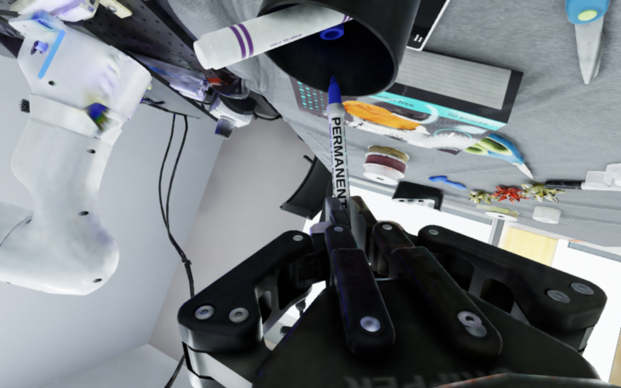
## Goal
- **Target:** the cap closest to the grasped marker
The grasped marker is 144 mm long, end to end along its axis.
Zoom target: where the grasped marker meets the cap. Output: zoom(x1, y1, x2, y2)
zoom(250, 0, 390, 140)
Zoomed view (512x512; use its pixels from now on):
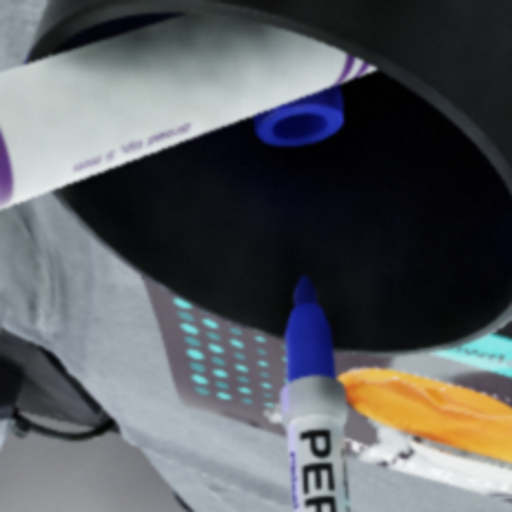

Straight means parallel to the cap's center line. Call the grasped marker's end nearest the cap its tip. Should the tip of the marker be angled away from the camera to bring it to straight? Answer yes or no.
no

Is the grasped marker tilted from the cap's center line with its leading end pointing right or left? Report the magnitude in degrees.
1° right

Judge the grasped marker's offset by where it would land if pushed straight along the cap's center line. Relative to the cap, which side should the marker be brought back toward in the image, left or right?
Right

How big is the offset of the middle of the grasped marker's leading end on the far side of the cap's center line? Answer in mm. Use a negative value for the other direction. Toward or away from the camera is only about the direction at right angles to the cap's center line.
0.0
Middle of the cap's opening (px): [299, 127]
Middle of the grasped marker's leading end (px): [304, 278]
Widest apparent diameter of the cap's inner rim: 54 px
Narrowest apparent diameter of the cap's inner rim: 24 px
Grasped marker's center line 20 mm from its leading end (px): [311, 377]
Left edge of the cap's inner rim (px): [273, 131]
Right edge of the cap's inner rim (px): [326, 123]
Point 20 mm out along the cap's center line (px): [309, 241]
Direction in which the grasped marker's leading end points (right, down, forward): [-0.05, -0.97, 0.22]
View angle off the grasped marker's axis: 55°

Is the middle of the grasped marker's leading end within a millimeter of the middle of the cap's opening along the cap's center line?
No
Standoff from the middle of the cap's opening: 26.2 mm
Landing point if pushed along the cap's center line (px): [291, 128]
